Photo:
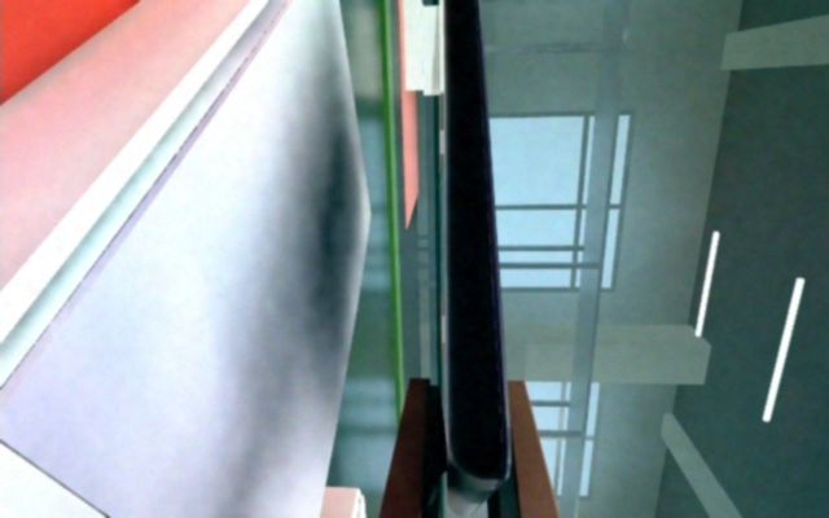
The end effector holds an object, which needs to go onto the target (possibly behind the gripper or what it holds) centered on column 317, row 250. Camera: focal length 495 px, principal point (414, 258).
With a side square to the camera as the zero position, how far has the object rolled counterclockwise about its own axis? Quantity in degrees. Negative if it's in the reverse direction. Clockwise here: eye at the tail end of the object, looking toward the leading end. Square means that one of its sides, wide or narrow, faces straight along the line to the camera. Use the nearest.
-35

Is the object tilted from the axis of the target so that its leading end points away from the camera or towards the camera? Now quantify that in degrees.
1° towards

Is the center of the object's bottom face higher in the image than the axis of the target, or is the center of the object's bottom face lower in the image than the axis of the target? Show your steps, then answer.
Leading end at (444, 218), target at (317, 250)
Gap along the axis ≈ 36.6 mm
Pushed straight on, it lands at (327, 219)
Its miss has a component of 30.6 px up in the image
Scale that way ≈ 3.33 px/mm
Offset = 30.6 / 3.33 = 9.2 mm
Answer: higher

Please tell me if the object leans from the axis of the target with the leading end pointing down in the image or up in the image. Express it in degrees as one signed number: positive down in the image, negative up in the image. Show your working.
Leading end at (444, 218)
10 mm back along its center line: (477, 218)
If it were straight, that would be at (477, 218)
The difference has a component of 0.1 px up in the image
At about 3.28 px/mm, that's 0.1 / 3.28 = 0.0 mm
Its tail end leans asin(0.0 / 10) = 0° that way
Answer: 0

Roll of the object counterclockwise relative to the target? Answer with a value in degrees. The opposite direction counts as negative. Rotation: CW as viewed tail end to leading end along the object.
15

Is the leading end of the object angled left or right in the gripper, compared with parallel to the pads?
left

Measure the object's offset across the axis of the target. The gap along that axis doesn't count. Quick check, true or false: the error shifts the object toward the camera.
False

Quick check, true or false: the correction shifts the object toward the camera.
True

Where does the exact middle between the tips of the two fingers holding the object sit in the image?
(465, 424)

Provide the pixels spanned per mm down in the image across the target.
3.5

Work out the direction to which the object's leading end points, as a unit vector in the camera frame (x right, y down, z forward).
[-1.00, 0.01, 0.06]
